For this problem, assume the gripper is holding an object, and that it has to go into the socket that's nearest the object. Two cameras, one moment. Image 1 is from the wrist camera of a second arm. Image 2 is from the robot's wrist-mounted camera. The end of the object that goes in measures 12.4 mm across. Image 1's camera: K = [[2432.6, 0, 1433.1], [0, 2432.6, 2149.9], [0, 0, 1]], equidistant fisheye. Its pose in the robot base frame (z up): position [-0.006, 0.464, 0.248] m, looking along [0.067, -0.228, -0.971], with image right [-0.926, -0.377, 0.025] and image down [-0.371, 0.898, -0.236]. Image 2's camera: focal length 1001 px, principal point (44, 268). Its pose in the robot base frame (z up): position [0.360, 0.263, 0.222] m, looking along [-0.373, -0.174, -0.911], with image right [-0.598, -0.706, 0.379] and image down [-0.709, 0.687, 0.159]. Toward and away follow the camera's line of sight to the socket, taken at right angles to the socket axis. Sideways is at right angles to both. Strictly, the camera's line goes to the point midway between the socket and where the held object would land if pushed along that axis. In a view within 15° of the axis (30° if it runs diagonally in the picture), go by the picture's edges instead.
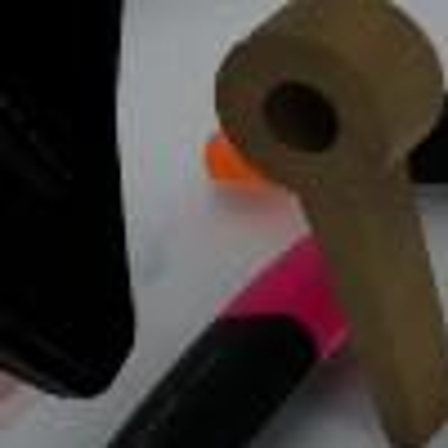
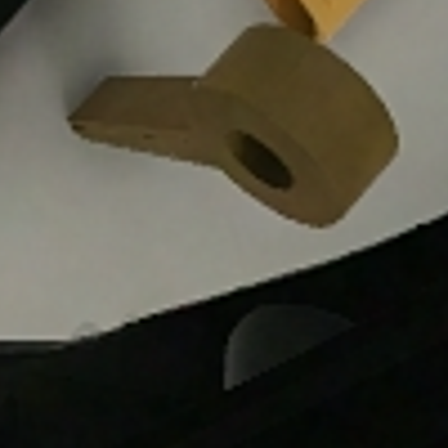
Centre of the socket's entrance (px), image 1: (300, 117)
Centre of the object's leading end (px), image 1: (171, 223)
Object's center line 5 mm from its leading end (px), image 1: (148, 240)
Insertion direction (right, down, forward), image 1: [0.32, -0.92, 0.23]
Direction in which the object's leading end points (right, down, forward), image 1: [0.39, -0.87, 0.31]
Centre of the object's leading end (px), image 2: (140, 315)
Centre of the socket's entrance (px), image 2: (258, 160)
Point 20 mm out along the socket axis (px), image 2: (184, 244)
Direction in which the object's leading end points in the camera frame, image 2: [0.68, -0.69, 0.26]
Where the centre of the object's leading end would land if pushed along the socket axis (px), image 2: (271, 167)
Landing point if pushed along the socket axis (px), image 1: (302, 104)
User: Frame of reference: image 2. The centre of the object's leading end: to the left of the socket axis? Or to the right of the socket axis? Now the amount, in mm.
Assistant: 2.4 mm right
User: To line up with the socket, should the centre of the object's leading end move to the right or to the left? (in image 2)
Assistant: Left
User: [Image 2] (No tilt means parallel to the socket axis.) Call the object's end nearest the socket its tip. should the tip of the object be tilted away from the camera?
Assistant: no
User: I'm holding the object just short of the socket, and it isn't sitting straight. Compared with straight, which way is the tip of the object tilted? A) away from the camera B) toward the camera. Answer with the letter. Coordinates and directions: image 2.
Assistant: A
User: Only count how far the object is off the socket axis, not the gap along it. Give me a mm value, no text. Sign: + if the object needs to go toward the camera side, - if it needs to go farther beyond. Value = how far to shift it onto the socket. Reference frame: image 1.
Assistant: -2.5
